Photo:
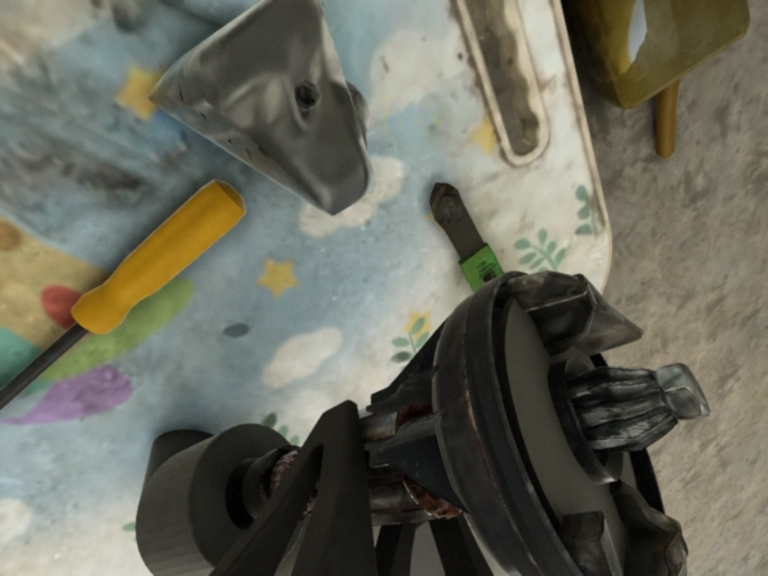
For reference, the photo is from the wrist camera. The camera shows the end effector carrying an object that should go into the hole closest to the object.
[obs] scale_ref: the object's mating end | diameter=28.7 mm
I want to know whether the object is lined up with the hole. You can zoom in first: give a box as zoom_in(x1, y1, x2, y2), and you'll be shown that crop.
zoom_in(170, 226, 520, 576)
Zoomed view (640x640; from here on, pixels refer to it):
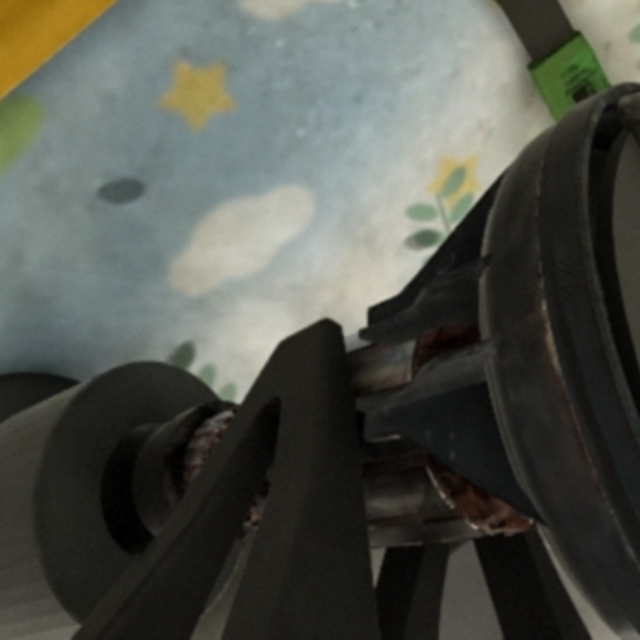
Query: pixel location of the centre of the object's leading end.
(182, 478)
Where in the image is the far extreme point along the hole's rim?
(204, 472)
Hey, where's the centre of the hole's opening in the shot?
(156, 488)
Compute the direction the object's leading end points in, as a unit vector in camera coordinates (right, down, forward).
[-0.69, 0.42, 0.60]
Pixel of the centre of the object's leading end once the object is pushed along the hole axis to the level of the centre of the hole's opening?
(156, 487)
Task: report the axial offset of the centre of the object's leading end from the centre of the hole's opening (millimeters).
10.1 mm
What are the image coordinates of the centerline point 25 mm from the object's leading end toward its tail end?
(243, 464)
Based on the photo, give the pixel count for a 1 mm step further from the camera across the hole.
3.6
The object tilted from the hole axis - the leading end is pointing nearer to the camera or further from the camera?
Further
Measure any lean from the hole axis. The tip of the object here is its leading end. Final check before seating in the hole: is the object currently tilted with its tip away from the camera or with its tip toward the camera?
It is tilted with its tip 9° away from the camera.
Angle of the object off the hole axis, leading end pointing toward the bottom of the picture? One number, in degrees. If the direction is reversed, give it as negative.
-3
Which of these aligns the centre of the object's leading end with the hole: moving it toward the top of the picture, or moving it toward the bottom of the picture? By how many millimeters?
Down, 0.3 mm
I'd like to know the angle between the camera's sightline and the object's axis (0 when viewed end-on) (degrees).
30°
